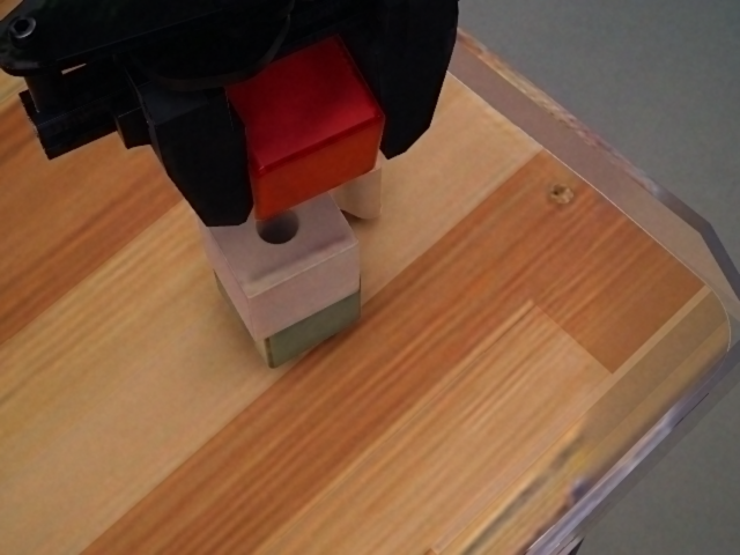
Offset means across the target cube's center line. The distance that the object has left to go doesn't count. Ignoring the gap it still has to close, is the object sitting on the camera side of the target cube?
No

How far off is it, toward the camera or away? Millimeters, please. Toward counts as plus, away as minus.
-2 mm

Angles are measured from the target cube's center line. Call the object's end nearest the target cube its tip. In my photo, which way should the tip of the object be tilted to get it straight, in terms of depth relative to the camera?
Toward the camera

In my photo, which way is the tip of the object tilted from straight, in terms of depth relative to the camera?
Away from the camera

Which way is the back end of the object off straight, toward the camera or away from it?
Toward the camera, by 8°.

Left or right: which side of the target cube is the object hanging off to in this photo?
right

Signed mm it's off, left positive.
-5 mm

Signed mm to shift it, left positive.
5 mm

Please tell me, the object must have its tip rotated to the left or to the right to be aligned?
To the right.

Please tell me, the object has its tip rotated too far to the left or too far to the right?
Too far to the left.
